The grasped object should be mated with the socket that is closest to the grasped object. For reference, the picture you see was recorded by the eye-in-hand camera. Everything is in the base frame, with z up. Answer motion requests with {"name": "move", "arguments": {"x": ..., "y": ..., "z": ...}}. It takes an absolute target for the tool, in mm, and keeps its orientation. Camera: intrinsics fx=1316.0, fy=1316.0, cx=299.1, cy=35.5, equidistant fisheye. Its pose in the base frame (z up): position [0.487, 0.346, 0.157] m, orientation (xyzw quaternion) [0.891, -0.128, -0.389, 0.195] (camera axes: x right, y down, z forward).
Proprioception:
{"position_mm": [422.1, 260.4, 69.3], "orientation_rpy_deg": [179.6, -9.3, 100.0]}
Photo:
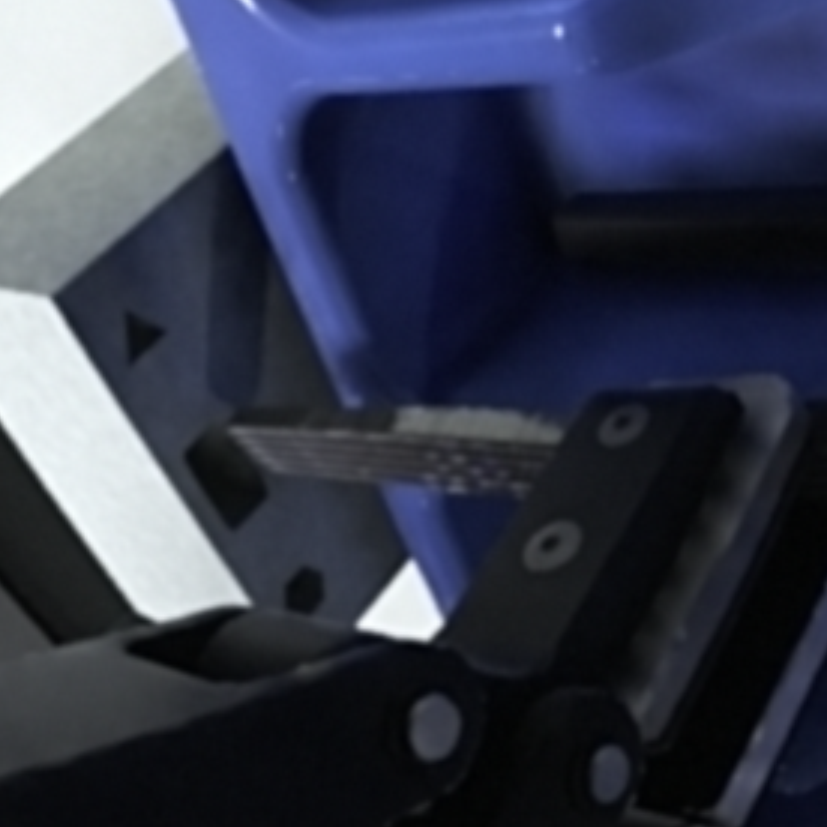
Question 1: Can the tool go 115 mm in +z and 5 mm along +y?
{"name": "move", "arguments": {"x": 422.1, "y": 265.4, "z": 184.3}}
